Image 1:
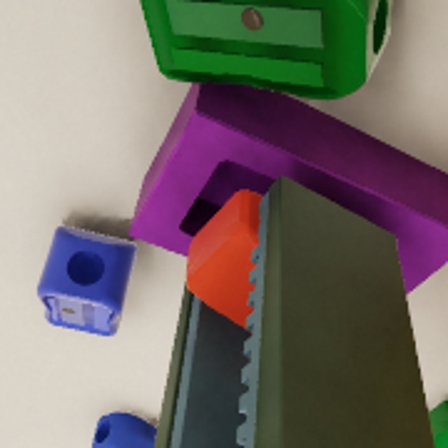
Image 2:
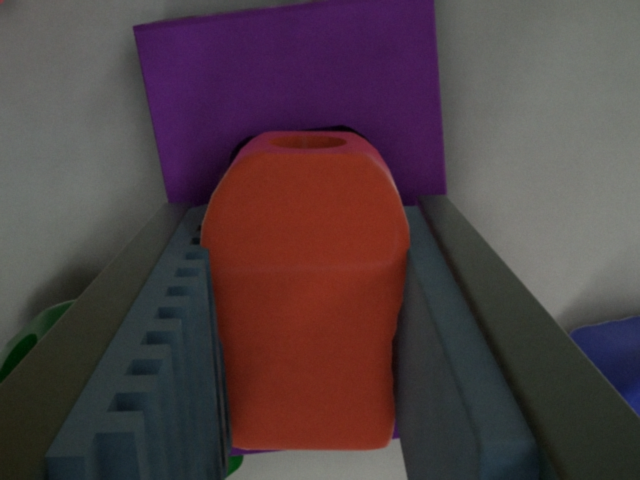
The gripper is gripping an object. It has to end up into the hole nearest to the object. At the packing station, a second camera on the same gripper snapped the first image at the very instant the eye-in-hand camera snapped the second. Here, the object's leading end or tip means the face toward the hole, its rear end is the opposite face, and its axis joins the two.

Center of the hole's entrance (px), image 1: (285, 231)
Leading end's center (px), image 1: (293, 254)
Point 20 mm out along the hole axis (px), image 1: (282, 318)
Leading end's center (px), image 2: (309, 277)
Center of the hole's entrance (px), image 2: (314, 273)
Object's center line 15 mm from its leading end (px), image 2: (305, 331)
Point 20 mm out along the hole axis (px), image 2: (313, 350)
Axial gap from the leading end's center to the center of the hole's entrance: 5 mm
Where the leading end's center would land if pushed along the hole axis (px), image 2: (309, 261)
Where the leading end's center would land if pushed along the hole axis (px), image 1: (293, 233)

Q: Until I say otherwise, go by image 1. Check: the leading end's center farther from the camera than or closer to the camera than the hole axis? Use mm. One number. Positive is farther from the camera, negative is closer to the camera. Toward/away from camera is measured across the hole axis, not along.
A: 0

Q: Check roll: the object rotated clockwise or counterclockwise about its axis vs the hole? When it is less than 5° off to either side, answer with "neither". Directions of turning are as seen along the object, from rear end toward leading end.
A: Clockwise

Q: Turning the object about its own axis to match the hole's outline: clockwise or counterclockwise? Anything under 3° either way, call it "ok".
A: Counterclockwise

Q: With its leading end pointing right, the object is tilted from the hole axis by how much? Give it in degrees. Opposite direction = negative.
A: -2
